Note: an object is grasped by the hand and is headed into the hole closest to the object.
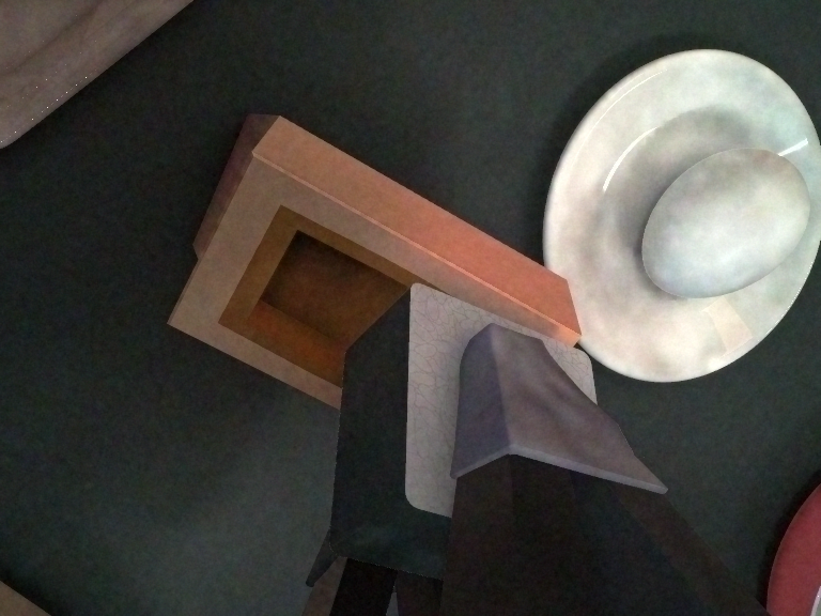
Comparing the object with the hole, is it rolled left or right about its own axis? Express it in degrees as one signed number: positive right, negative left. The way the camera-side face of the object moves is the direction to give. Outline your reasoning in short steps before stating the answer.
Across its leading end, its midline runs from x=376, y=313 to x=550, y=380
Matched to the hole, that would run from x=374, y=316 to x=553, y=378
So it's rolled about 3° right
Answer: 3
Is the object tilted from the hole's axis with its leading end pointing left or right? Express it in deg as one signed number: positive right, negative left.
-4
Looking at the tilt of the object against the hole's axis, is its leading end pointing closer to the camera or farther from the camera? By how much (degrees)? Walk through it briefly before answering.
Leading end at x=468, y=348
10 mm back along its center line: x=469, y=398
If it were straight, that would be at x=469, y=380
The difference has a component of 20.9 px farther from the camera
At about 5.1 px/mm, that's 20.9 / 5.1 = 4.1 mm
Its rear end leans asin(4.1 / 10) = 24° that way, so its leading end points closer to the camera
Answer: 24° closer
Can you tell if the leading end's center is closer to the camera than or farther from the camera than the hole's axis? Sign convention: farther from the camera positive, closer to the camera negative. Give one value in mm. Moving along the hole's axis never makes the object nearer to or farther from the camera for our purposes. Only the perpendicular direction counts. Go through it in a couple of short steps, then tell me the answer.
Leading end at x=468, y=348, hole at x=362, y=326
Gap along the axis ≈ 9.0 mm
Pushed straight in, it lands at x=467, y=323
Its miss has a component of 14.0 px closer to the camera
Scale that way ≈ 4.72 px/mm
Offset = 14.0 / 4.72 = 3.0 mm
Answer: -3.0
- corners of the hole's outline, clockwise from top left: x=298, y=227, x=483, y=327, x=419, y=414, x=244, y=325
